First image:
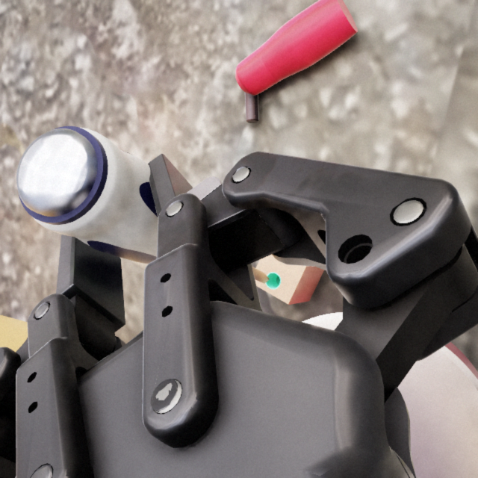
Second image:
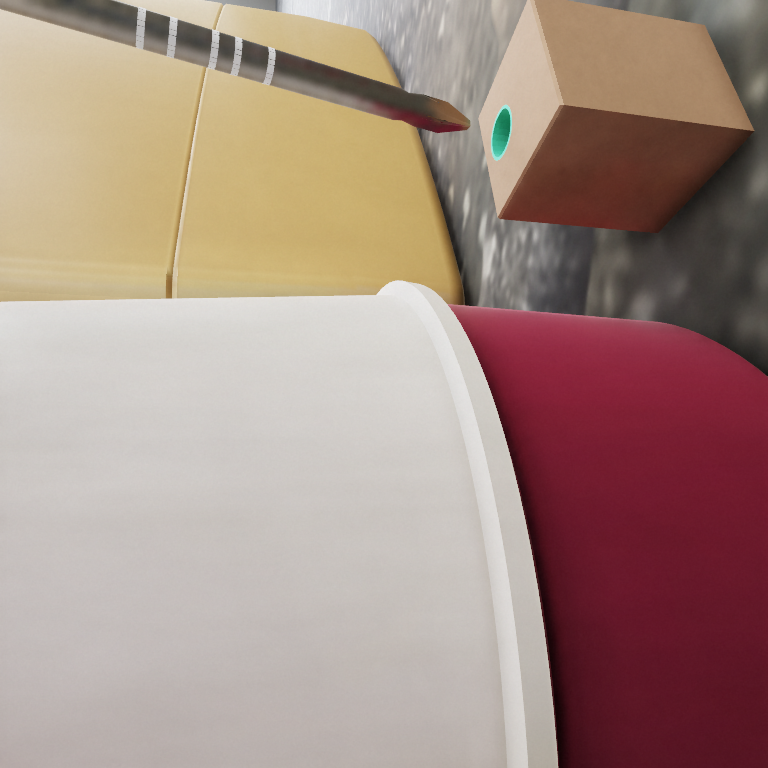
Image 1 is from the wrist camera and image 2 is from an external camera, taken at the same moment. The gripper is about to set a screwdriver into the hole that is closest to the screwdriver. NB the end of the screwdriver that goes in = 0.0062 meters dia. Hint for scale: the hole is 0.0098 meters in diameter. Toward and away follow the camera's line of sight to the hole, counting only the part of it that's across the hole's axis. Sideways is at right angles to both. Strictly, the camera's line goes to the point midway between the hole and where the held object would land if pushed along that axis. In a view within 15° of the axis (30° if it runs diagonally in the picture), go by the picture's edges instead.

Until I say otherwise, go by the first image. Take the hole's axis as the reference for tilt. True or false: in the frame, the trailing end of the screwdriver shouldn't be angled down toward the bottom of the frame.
False

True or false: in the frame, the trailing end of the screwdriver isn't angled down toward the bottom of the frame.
True

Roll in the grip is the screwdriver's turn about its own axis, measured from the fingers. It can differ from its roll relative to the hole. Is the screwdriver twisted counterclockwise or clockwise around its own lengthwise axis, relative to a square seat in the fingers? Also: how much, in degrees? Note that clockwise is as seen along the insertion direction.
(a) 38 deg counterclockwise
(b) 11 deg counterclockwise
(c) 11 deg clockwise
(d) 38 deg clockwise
b

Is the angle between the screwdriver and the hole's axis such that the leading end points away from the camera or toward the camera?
away

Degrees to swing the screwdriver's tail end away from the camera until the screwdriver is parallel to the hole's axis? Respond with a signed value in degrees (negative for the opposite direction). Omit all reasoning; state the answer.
8
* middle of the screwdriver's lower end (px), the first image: (267, 280)
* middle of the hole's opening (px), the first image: (273, 280)
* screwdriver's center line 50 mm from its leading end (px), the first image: (243, 267)
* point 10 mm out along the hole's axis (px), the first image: (266, 281)
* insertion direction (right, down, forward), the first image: [0.45, 0.05, 0.89]
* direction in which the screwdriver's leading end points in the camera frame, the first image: [0.32, 0.21, 0.92]
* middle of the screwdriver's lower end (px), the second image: (470, 125)
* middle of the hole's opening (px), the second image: (501, 133)
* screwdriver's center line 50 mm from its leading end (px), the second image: (238, 57)
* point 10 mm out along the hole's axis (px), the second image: (457, 127)
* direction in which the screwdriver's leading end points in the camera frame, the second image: [0.91, 0.07, 0.41]
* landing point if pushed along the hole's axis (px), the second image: (500, 129)
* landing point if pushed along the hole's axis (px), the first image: (271, 279)
